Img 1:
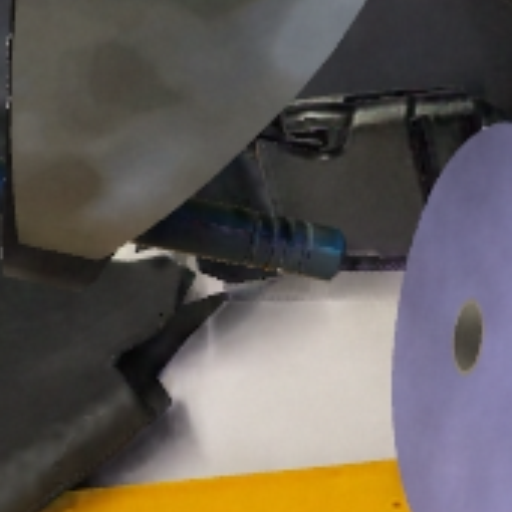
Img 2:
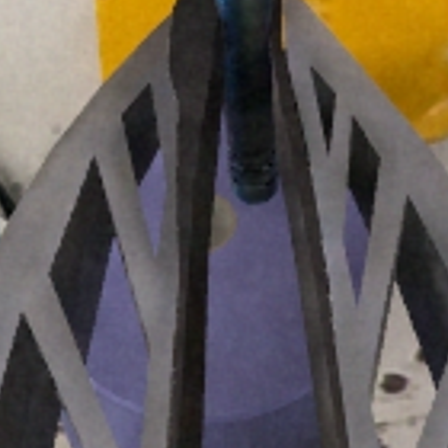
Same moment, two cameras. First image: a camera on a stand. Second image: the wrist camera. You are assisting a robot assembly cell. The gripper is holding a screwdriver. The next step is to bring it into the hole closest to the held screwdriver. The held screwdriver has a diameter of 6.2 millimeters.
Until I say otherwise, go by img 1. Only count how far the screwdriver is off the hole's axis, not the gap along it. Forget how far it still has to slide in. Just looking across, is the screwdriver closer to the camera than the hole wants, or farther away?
farther away

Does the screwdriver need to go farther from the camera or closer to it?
Closer to the camera, by 4 mm.

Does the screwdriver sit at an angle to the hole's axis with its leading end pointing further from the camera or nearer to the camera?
further

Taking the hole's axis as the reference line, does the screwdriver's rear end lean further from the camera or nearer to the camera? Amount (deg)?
nearer, 3°

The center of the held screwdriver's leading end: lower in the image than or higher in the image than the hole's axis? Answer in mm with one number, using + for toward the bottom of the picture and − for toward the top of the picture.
-7

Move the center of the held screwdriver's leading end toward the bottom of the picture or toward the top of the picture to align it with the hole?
down

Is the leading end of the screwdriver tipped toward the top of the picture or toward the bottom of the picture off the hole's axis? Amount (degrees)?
down, 3°

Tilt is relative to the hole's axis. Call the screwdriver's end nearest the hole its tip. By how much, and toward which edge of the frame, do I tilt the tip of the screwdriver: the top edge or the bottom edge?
3° toward the top edge
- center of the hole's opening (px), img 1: (467, 336)
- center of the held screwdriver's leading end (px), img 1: (336, 255)
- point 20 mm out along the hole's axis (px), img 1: (297, 314)
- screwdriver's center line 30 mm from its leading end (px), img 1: (72, 201)
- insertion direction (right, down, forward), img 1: [0.95, 0.16, 0.26]
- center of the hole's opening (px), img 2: (204, 221)
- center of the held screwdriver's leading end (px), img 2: (254, 182)
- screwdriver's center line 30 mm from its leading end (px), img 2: (246, 43)
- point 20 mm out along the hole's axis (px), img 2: (197, 133)
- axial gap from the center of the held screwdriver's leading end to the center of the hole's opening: 15 mm
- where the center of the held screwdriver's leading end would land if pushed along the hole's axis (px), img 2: (256, 248)
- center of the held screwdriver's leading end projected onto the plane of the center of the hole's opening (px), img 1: (462, 273)
